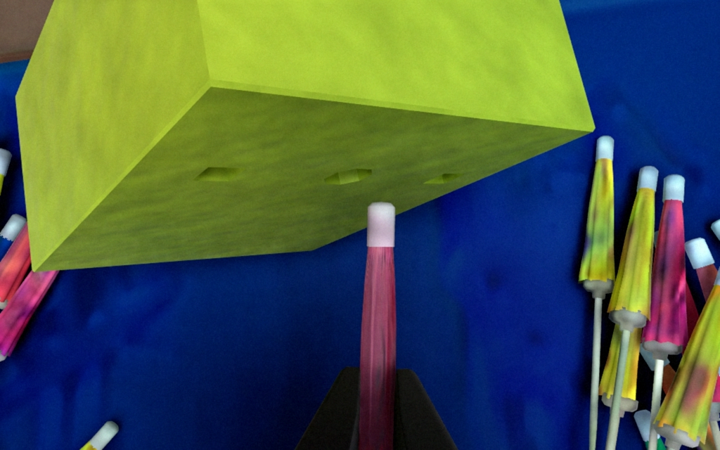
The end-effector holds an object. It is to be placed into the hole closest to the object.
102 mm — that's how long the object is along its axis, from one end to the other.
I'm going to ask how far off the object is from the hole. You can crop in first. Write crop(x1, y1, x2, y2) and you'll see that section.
crop(220, 70, 500, 350)
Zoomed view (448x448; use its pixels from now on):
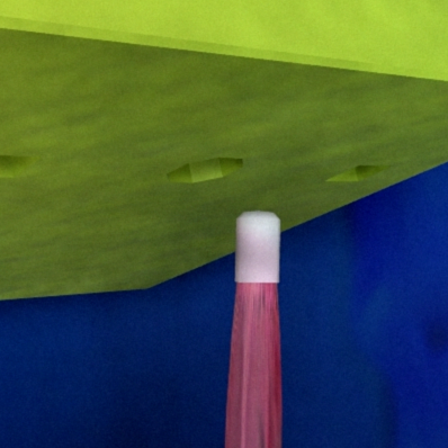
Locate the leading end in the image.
[258, 210]
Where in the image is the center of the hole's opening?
[205, 170]
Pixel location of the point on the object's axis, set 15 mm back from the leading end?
[255, 339]
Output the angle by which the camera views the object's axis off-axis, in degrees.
87
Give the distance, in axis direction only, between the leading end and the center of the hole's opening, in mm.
6.6
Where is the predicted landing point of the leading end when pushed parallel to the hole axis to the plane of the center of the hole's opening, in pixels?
[247, 157]
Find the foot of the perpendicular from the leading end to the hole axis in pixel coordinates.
[216, 223]
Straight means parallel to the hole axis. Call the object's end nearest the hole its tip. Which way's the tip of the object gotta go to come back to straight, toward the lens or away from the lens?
Away
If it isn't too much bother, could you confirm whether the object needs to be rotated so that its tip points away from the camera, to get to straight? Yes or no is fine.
Yes
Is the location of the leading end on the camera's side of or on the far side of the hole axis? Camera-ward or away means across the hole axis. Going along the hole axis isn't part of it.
Camera's side
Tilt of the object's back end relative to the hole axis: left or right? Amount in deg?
13° left
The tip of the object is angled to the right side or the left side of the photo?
It is angled to the right side.
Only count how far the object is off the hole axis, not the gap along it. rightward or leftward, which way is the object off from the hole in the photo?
rightward
